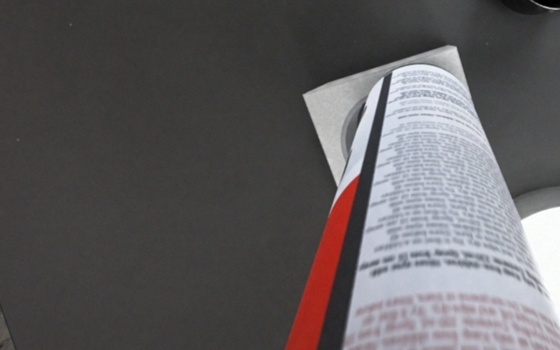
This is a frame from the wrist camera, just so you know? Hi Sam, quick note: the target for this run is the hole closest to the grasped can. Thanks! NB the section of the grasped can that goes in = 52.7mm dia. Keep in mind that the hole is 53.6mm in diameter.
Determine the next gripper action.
Tilt the grasped can's back end 3° left and 14° closer to the camera, pivoting on its leading end. Move the grasped can 10.2 mm left and 21.0 mm farther from the camera. Then push it straight in.

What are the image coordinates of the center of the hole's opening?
(395, 141)

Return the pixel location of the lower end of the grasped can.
(419, 110)

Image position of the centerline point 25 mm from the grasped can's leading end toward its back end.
(420, 138)

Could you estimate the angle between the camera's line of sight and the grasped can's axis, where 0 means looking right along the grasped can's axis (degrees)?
28

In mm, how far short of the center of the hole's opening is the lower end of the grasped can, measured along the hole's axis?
10.5 mm

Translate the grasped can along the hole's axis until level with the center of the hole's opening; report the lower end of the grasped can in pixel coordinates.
(419, 106)
